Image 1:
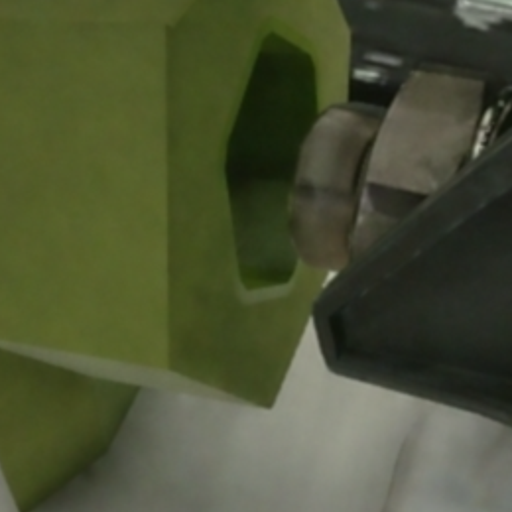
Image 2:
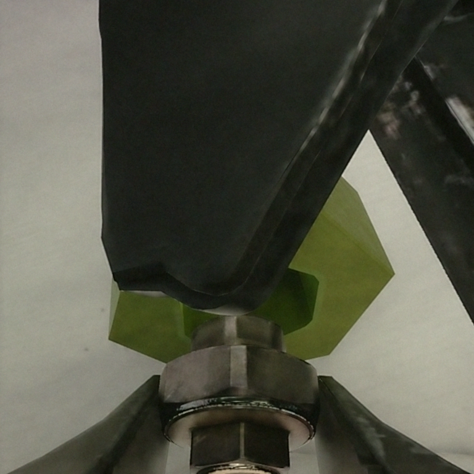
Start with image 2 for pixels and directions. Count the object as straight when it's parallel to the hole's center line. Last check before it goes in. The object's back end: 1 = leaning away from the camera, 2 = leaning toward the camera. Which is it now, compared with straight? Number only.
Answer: 1
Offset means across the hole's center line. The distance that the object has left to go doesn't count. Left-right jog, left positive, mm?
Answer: -4.3 mm
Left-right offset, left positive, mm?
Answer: 4.3 mm
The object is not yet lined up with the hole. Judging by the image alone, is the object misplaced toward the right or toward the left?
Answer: Toward the left
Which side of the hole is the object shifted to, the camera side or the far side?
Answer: The camera side, 0.8 mm.
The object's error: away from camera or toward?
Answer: Toward the camera.
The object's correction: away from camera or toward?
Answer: Away from the camera.
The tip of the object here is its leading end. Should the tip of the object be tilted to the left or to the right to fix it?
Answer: The tip should be tilted to the left.
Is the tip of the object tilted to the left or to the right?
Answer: The tip is tilted to the right.
